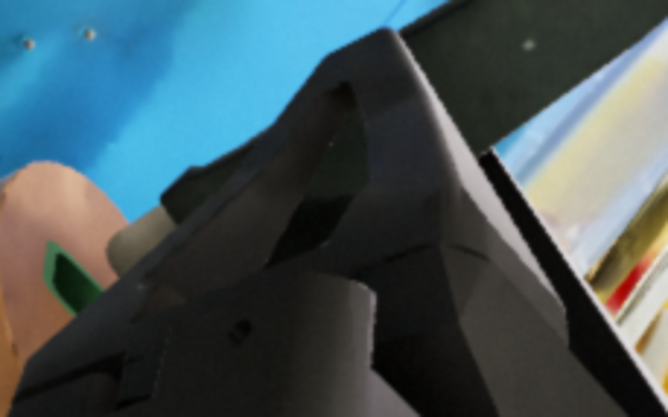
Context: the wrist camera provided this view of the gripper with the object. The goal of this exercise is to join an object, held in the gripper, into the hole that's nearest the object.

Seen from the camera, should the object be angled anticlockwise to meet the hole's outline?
Yes
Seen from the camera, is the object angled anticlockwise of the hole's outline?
No
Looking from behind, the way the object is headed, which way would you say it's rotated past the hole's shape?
Clockwise.
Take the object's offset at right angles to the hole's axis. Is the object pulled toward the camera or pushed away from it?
pushed
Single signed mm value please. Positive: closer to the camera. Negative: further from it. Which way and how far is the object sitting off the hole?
-7.6
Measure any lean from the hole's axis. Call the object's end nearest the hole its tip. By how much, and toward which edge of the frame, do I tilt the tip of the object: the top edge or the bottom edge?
6° toward the top edge
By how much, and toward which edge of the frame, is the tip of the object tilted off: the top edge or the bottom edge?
6° toward the bottom edge
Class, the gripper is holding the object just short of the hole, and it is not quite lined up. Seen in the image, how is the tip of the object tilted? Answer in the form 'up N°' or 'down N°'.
down 6°
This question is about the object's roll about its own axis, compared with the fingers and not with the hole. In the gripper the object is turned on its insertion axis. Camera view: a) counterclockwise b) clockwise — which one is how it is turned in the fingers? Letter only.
b
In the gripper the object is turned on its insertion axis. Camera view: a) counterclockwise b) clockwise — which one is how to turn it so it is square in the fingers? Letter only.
a
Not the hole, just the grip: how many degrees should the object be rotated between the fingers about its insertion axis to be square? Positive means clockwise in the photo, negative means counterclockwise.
-16°
